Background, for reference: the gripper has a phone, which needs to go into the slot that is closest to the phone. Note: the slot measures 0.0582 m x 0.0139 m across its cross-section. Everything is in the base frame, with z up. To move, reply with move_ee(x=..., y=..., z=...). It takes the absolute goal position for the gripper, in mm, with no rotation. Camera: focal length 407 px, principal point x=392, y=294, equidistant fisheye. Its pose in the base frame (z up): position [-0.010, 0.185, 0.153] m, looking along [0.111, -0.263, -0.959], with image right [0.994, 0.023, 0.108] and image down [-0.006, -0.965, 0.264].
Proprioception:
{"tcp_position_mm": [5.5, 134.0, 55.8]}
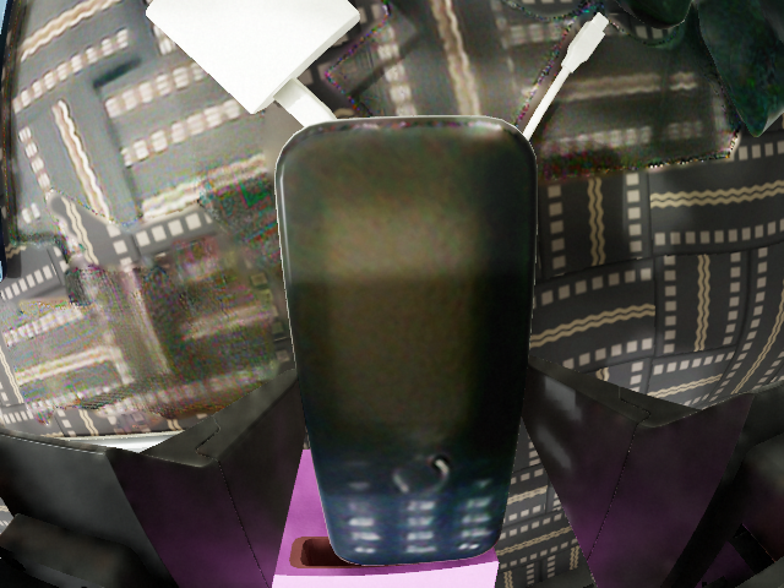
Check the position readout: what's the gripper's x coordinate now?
5.5 mm
